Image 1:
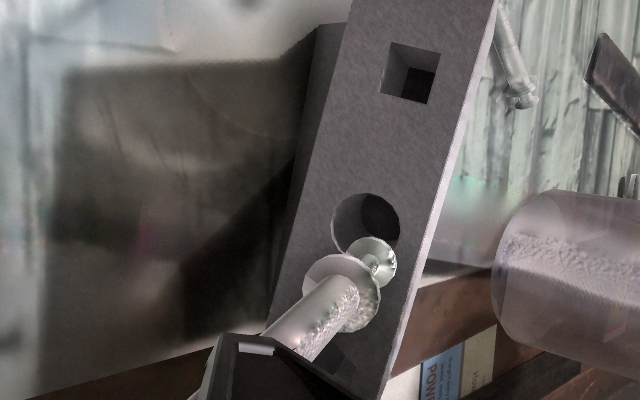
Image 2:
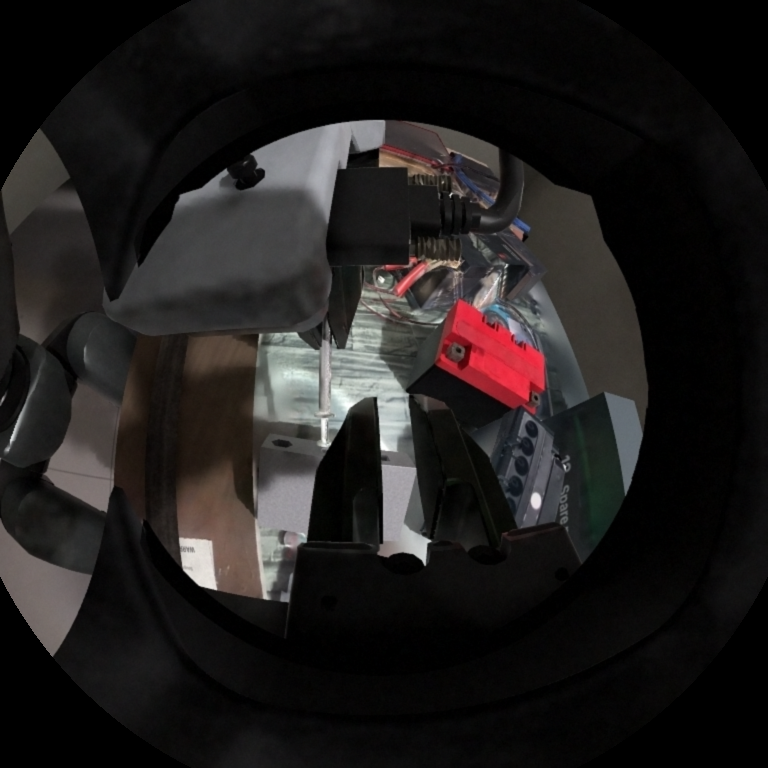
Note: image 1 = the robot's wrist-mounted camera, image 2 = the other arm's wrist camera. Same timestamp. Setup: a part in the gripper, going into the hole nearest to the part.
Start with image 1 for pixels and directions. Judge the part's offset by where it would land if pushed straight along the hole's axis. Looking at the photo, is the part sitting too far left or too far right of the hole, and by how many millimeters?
Too far right, 2.2 mm
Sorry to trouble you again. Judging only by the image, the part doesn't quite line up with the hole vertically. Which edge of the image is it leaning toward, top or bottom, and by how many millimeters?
Bottom, 5.8 mm
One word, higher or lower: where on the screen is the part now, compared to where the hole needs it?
lower
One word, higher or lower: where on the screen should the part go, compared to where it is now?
higher
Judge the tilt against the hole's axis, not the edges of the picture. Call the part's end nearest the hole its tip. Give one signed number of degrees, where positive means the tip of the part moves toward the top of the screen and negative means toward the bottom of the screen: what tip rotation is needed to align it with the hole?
-7
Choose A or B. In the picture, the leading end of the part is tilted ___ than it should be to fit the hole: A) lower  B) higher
B
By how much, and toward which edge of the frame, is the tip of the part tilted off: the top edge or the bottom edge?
7° toward the top edge
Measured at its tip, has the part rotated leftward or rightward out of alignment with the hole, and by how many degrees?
Rightward, 6°
